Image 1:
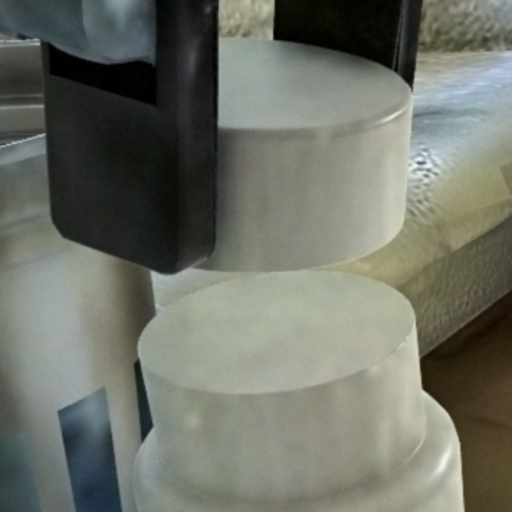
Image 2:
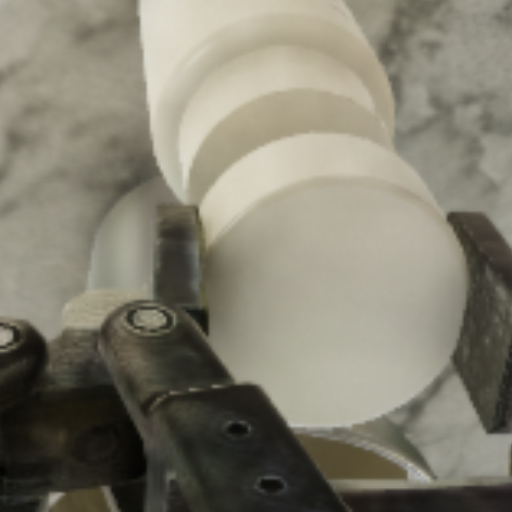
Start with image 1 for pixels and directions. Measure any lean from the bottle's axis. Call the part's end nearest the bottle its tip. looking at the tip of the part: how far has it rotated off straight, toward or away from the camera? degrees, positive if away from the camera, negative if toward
+3°
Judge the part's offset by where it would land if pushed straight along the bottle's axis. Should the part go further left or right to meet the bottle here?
right
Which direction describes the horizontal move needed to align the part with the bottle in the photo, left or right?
Right
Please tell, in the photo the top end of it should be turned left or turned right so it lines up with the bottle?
left
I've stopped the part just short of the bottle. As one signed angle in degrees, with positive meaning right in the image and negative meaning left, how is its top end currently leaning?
9°
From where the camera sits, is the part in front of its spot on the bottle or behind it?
behind
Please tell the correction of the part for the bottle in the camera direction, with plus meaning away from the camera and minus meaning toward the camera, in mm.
-0.8 mm
